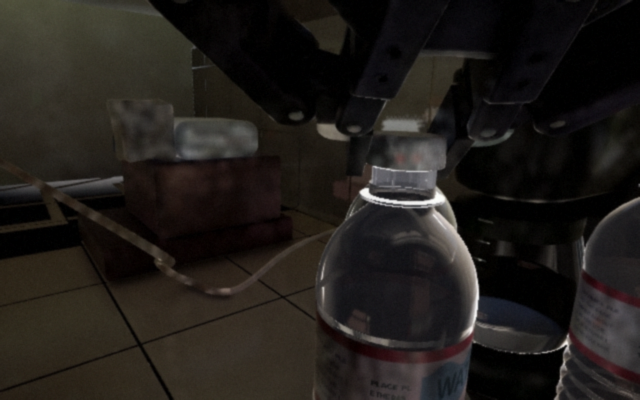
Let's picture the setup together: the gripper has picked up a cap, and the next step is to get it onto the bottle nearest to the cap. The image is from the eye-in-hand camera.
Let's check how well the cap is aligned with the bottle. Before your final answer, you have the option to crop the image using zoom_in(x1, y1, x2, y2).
zoom_in(350, 80, 460, 190)
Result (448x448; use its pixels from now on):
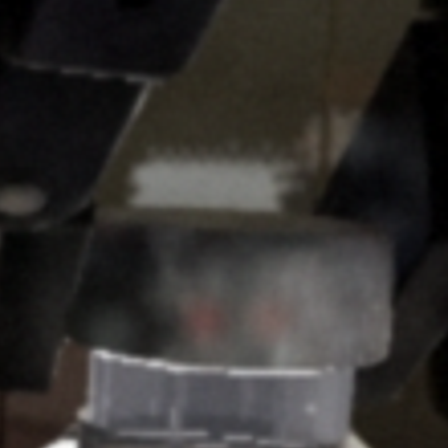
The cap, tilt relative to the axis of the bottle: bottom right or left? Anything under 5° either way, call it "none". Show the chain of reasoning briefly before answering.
Bottom at (218, 342)
10 mm back along its center line: (228, 234)
If it were straight, that would be at (227, 233)
The difference has a component of 1.8 px right
At about 11.23 px/mm, that's 1.8 / 11.23 = 0.2 mm
Its tail end leans asin(0.2 / 10) = 1° that way, so its bottom points left
Answer: none
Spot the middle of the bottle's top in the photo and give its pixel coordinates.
(218, 352)
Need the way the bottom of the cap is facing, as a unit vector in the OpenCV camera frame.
[-0.04, 0.97, 0.25]
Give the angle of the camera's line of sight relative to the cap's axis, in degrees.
82°
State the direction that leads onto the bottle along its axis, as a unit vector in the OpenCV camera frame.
[-0.03, 0.97, 0.24]
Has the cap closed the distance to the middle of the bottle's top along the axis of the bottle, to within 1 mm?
yes
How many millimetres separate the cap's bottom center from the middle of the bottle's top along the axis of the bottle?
0.9 mm
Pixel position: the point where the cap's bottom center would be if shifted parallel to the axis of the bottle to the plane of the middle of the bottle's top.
(217, 352)
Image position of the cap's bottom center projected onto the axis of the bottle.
(219, 343)
